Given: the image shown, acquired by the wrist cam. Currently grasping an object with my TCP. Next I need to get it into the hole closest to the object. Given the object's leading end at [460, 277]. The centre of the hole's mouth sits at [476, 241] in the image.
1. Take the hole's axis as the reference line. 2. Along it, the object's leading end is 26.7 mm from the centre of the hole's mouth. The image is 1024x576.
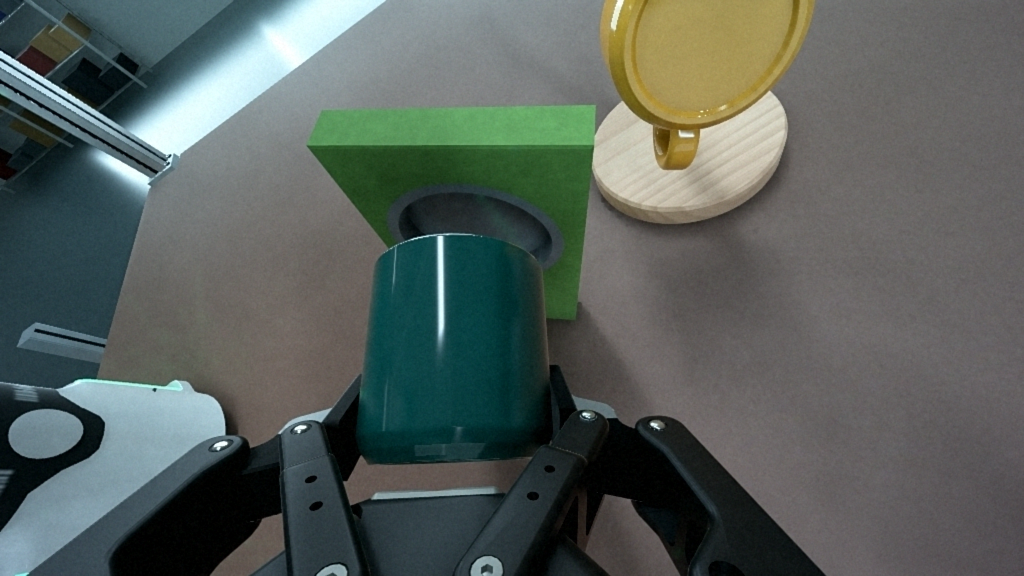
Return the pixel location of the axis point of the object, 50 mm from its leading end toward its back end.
[458, 393]

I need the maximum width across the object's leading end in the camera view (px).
168 px

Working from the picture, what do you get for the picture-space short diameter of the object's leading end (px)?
77 px

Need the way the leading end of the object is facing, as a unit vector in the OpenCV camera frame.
[-0.04, -0.90, 0.43]

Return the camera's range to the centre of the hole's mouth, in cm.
19.2 cm

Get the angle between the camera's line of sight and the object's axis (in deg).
63°

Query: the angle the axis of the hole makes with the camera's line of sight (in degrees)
60°

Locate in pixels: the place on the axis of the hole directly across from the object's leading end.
[467, 290]

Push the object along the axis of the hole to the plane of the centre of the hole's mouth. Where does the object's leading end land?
[470, 227]

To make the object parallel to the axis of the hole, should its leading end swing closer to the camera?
yes

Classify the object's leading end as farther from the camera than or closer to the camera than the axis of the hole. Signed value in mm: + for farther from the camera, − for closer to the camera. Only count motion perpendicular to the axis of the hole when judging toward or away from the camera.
-12.4

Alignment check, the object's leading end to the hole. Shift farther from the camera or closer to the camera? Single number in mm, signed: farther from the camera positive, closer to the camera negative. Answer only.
12.4

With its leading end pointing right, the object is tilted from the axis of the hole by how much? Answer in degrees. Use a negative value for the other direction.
-9

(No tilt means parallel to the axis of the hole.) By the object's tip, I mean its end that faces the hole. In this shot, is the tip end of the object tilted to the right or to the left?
It's tilted to the left.

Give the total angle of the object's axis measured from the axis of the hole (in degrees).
9°
